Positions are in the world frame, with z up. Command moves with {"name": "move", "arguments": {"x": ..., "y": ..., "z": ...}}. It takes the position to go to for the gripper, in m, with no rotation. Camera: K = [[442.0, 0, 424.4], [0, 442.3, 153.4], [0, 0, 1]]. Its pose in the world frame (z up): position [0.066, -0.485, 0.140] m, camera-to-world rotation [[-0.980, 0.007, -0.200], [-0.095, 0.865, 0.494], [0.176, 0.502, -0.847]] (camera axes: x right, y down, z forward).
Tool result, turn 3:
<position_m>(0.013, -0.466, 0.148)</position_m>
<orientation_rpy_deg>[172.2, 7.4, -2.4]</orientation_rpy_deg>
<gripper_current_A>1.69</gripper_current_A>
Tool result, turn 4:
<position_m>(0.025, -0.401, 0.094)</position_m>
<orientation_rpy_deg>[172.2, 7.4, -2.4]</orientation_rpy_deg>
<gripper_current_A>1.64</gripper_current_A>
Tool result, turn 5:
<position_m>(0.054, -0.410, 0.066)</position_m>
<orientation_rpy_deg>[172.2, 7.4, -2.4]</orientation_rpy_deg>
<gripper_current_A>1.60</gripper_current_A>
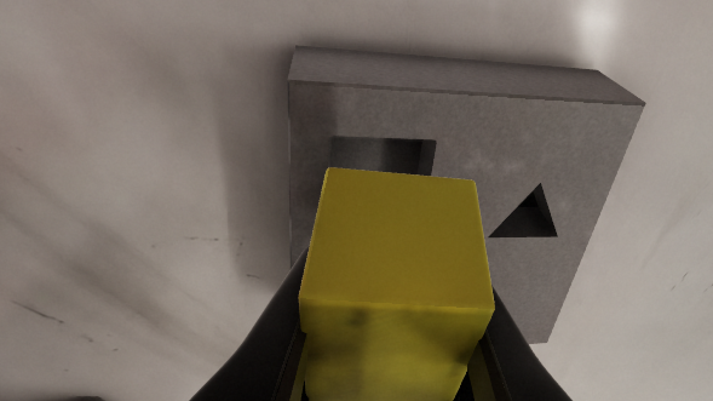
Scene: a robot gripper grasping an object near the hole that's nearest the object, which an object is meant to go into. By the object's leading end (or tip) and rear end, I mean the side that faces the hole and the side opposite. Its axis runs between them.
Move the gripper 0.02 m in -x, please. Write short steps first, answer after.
Now at (0.054, -0.410, 0.066)
Move by (-0.020, 0.000, 0.000)
x: 0.054 - 0.020 = 0.034
y: -0.410 + 0.000 = -0.410
z: 0.066 + 0.000 = 0.066
=> {"name": "move", "arguments": {"x": 0.034, "y": -0.410, "z": 0.066}}
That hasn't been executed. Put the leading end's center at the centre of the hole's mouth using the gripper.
{"name": "move", "arguments": {"x": 0.054, "y": -0.397, "z": 0.035}}
